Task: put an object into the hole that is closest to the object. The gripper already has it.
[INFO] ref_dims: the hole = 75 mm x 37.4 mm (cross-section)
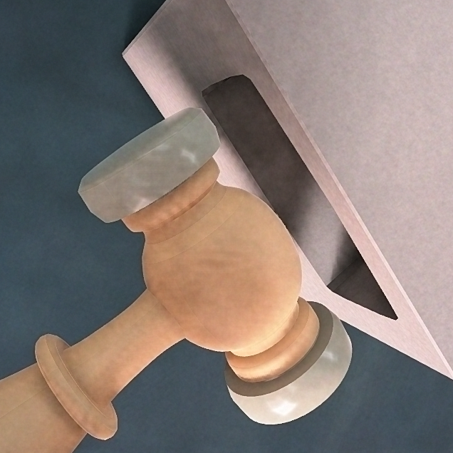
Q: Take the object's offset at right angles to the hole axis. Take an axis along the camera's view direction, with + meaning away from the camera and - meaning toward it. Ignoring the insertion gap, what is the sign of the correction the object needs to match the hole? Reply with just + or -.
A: +

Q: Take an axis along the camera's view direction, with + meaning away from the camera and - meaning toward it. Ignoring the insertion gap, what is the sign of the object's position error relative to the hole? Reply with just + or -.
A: -

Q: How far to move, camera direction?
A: 5 mm away from the camera.
